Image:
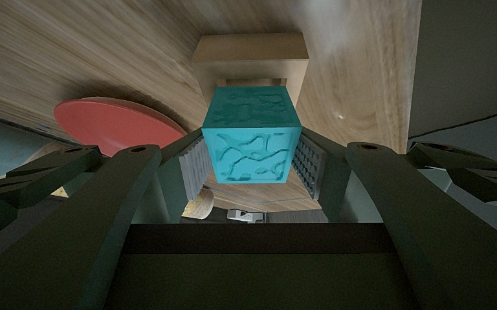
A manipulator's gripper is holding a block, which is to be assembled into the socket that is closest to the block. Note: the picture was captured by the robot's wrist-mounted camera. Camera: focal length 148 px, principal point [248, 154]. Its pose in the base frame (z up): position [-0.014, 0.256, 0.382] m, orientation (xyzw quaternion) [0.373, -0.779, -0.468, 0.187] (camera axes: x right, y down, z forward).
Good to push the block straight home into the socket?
No. Tilt the block's back end 3 deg left and 14 deg to the far side, pivoting on its leading end. Then slide it straight in.
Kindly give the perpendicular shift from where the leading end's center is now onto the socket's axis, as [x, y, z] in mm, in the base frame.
[0.1, -0.4, 0.0]
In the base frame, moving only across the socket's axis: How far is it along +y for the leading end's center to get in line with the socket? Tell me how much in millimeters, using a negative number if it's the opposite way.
-0.4
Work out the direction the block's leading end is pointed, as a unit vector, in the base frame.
[-0.14, 0.20, -0.97]
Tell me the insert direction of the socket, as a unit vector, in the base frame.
[0.00, 0.00, -1.00]
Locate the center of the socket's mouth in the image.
[251, 106]
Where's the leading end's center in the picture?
[250, 116]
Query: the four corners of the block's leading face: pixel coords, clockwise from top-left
[216, 86], [285, 85], [276, 138], [225, 139]
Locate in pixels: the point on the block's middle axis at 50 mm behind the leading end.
[251, 161]
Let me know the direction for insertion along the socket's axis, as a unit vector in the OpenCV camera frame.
[0.06, -0.87, 0.49]
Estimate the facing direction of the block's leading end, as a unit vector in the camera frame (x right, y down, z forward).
[0.00, -0.73, 0.68]
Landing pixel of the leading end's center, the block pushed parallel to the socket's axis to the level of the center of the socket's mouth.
[251, 107]
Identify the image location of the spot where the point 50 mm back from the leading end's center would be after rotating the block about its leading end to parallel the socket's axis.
[247, 170]
